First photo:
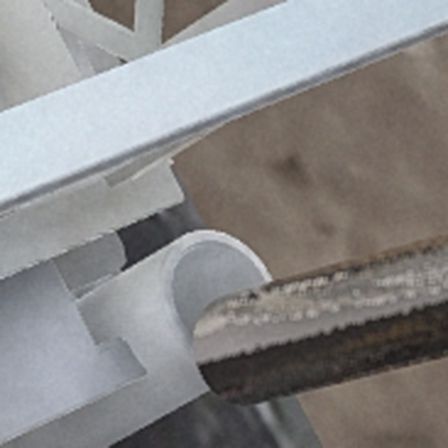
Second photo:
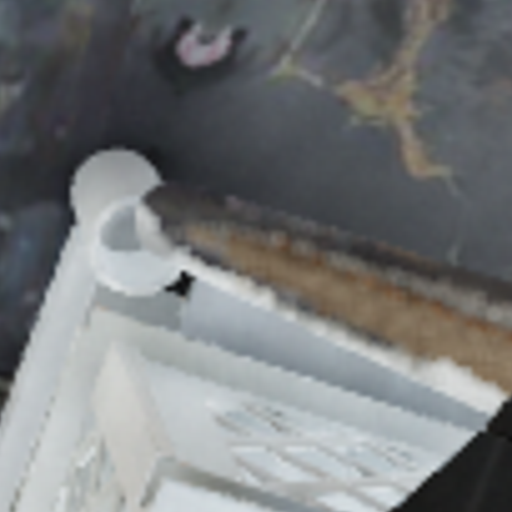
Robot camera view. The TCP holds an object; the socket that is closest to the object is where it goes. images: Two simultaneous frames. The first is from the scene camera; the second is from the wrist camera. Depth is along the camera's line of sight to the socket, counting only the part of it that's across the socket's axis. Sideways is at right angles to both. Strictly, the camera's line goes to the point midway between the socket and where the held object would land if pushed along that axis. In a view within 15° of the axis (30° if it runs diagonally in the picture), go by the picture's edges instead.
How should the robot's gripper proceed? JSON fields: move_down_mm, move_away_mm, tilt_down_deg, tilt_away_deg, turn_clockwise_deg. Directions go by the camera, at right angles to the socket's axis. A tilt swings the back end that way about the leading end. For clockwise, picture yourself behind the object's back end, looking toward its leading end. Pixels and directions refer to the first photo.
{"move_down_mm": -7.4, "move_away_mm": 4.5, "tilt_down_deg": -8, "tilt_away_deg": 8, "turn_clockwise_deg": 0}
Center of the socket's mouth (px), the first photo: (222, 298)
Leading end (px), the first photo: (241, 349)
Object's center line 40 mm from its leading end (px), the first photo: (407, 305)
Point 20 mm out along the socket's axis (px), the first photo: (306, 249)
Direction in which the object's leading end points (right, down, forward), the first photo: [-0.48, 0.14, 0.86]
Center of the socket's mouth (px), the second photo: (138, 245)
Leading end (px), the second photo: (173, 220)
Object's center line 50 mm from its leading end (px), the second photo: (260, 255)
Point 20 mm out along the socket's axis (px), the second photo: (149, 270)
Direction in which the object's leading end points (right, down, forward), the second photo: [-0.44, -0.01, 0.90]
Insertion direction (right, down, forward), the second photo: [-0.28, -0.11, 0.95]
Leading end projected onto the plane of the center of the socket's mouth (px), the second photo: (171, 216)
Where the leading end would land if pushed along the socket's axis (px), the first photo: (227, 357)
